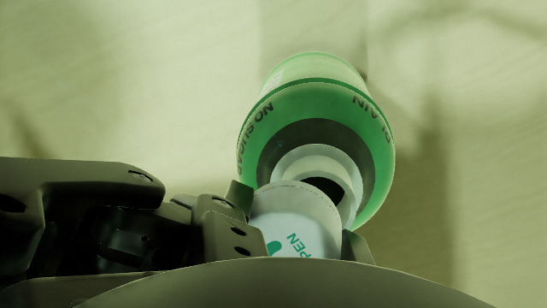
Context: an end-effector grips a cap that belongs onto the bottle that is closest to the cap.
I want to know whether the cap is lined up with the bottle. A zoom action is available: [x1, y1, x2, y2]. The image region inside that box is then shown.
[170, 68, 410, 308]
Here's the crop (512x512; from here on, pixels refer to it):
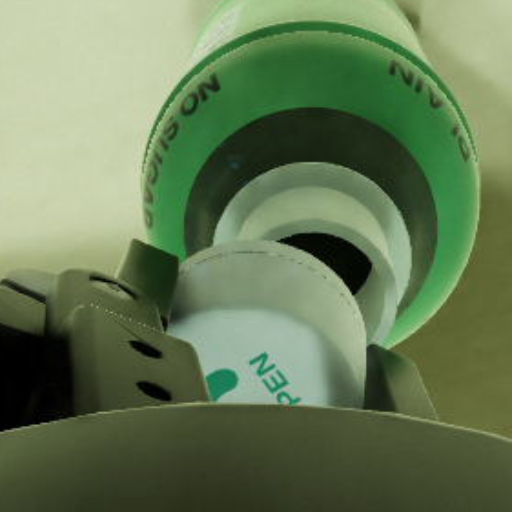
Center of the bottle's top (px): [312, 300]
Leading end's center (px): [254, 341]
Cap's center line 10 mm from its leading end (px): [249, 374]
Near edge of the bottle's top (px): [315, 218]
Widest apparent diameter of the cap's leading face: 221 px
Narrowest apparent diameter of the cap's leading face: 199 px
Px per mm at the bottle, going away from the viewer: 6.4
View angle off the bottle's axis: 19°
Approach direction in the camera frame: [0.06, -0.25, 0.97]
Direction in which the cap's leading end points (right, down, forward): [0.10, -0.32, 0.94]
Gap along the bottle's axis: 13.5 mm
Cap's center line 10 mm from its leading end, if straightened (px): [252, 369]
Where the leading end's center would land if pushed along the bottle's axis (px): [257, 309]
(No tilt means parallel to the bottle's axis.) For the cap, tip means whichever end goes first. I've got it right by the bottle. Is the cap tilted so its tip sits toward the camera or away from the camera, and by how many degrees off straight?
Tip toward the camera, 5°
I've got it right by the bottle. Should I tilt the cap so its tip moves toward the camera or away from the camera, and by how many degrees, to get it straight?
Tip away from the camera, 5°
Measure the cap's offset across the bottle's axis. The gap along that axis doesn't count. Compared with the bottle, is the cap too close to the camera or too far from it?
Too far
